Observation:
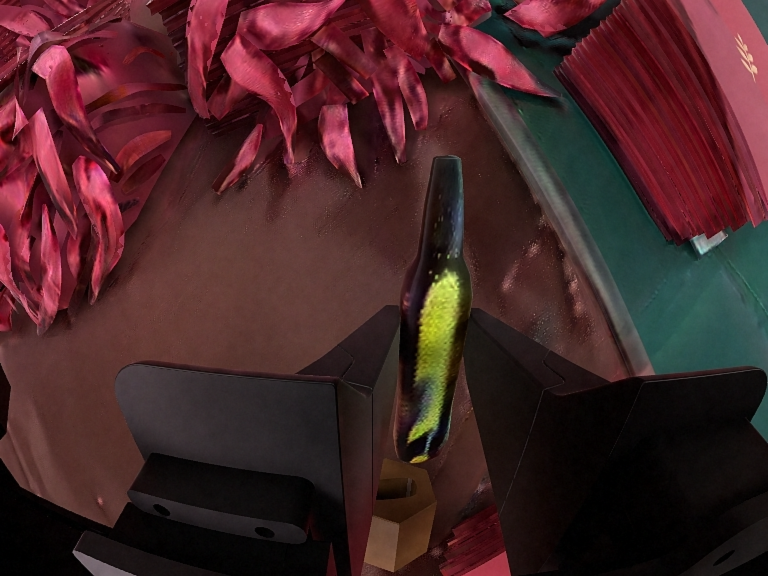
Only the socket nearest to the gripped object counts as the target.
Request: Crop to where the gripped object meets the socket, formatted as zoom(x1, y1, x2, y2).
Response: zoom(220, 276, 520, 576)
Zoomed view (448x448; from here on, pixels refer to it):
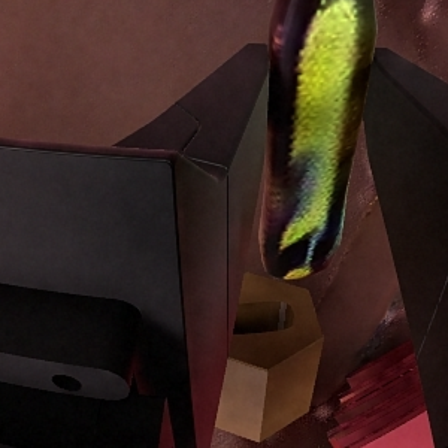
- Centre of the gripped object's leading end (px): (295, 271)
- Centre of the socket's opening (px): (256, 317)
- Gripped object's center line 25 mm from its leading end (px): (303, 213)
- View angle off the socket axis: 43°
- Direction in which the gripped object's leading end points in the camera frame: [-0.01, 0.84, 0.54]
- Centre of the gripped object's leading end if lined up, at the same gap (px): (260, 274)
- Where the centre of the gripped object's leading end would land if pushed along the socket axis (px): (289, 314)
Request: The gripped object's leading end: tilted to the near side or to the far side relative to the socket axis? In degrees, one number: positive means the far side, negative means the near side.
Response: 15
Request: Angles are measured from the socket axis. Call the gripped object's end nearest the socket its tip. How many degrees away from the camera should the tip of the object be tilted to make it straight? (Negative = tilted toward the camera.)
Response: -15°
